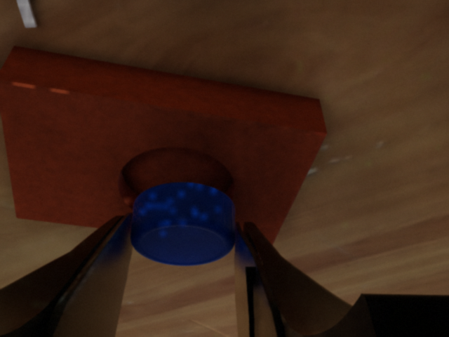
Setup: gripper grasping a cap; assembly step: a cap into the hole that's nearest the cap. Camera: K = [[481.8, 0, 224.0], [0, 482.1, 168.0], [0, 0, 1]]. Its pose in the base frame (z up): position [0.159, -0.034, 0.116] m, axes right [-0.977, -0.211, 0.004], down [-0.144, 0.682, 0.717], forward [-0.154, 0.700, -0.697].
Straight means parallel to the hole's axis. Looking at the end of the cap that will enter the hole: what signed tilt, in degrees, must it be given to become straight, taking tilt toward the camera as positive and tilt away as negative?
-9°

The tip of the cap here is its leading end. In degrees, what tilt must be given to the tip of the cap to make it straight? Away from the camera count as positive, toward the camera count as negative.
+9°

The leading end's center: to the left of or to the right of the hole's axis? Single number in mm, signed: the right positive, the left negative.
+2.9

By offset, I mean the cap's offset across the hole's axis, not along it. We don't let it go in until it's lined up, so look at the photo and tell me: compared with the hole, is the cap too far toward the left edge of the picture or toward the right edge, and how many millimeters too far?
Toward the right edge, 2.9 mm

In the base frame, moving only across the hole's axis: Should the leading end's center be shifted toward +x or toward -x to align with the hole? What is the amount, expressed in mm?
+x, 2.8 mm

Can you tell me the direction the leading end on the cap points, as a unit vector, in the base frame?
[0.03, -0.15, -0.99]

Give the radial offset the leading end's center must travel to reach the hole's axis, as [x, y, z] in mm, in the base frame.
[2.8, 0.5, 0.0]
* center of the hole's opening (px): (176, 189)
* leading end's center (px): (184, 209)
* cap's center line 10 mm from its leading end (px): (183, 240)
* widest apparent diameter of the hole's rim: 117 px
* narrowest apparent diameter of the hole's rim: 77 px
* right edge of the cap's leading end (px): (234, 212)
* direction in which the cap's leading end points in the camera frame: [-0.01, -0.81, 0.58]
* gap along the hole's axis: 8.3 mm
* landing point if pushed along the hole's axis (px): (185, 189)
